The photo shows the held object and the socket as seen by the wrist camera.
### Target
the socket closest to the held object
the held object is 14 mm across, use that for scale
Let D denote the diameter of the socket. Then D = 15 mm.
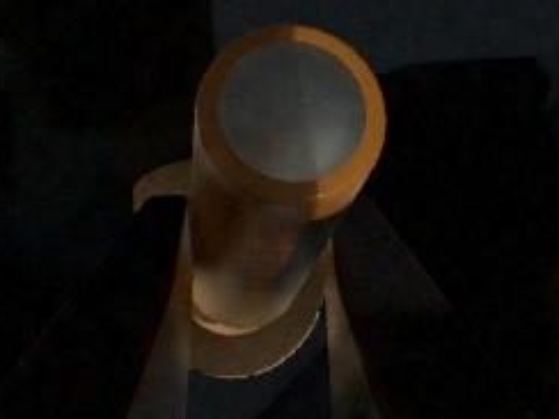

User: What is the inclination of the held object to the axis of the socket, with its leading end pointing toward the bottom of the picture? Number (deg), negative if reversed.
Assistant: 11.6
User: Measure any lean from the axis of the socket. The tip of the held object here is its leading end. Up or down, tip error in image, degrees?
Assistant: Down 11.6°
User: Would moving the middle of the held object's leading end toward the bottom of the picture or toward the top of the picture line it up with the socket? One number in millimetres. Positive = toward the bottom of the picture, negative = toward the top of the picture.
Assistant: 0.2
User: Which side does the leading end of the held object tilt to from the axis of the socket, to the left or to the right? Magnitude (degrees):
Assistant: right, 1.5°
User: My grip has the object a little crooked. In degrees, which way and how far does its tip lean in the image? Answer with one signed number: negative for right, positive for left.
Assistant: -1.5°
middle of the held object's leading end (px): (242, 267)
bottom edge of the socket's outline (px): (232, 335)
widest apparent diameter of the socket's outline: 124 px
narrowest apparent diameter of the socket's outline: 113 px
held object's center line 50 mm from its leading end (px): (292, 109)
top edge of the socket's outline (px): (235, 210)
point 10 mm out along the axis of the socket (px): (241, 269)
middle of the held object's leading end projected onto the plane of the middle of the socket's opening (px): (235, 268)
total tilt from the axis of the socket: 11.7°
